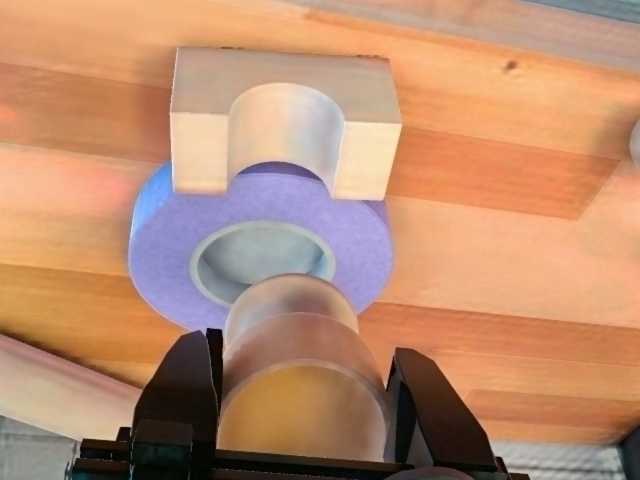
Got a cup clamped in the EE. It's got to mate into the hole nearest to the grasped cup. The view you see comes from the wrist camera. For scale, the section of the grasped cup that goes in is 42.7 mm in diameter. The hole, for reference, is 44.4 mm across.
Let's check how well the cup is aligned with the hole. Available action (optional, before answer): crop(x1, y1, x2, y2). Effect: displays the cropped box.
crop(150, 90, 540, 480)
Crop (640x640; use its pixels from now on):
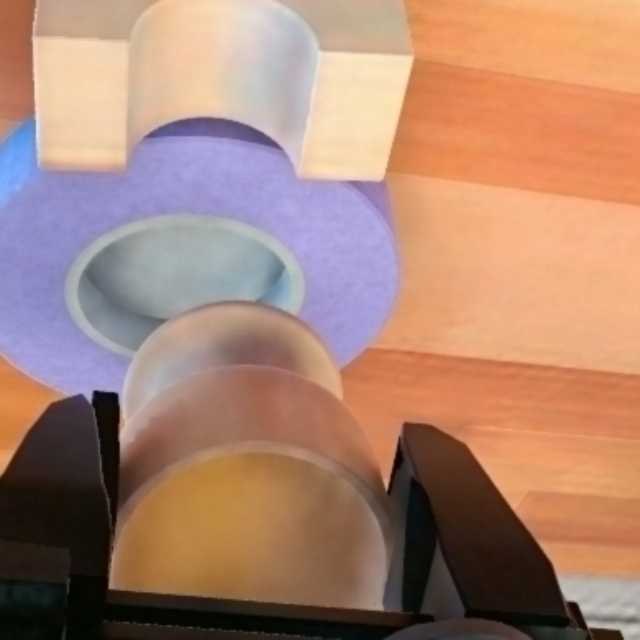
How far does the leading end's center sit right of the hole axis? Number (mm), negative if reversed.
8.9
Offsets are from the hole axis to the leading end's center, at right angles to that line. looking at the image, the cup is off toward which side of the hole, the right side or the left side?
the right side
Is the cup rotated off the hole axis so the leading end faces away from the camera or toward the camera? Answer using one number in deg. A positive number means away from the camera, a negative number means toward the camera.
27
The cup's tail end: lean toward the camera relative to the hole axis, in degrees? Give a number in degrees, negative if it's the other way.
27
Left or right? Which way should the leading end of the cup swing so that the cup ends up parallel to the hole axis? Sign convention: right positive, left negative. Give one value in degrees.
1
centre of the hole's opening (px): (185, 295)
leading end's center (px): (233, 399)
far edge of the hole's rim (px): (188, 358)
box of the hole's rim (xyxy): [77, 223, 292, 358]
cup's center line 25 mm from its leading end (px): (240, 467)
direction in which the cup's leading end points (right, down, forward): [-0.08, -0.37, 0.93]
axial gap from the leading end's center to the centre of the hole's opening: 26.4 mm
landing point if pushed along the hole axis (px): (228, 294)
